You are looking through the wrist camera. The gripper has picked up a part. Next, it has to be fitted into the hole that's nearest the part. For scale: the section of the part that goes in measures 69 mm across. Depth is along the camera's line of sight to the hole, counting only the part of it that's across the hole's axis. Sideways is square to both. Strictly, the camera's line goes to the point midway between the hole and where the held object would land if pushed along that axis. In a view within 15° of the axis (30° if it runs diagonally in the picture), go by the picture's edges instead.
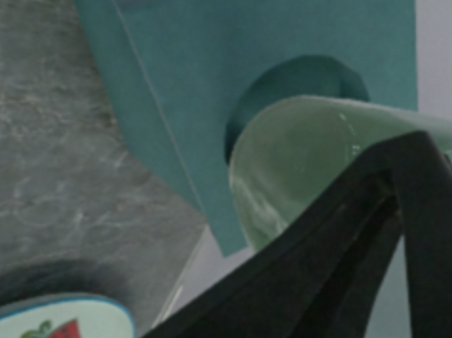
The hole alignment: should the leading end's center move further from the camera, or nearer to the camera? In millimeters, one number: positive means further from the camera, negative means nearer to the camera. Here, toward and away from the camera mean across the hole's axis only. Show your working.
Leading end at (296, 163), hole at (302, 134)
Gap along the axis ≈ 7.0 mm
Pushed straight in, it lands at (289, 156)
Its miss has a component of 6.4 px further from the camera
Scale that way ≈ 1.79 px/mm
Offset = 6.4 / 1.79 = 3.6 mm
=> -3.6

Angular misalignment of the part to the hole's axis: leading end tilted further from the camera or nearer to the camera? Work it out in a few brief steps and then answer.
Leading end at (296, 163)
50 mm back along its center line: (359, 217)
If it were straight, that would be at (359, 235)
The difference has a component of 11.9 px nearer to the camera
At about 1.89 px/mm, that's 11.9 / 1.89 = 6.3 mm
Its tail end leans asin(6.3 / 50) = 7° that way, so its leading end points further from the camera
=> further

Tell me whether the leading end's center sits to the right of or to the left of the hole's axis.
left
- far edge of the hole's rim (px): (341, 176)
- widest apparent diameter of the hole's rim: 164 px
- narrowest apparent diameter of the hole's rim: 128 px
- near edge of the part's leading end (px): (250, 119)
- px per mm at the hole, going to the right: 2.3
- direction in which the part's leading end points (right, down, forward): [-0.42, -0.33, 0.84]
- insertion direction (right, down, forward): [-0.43, -0.46, 0.77]
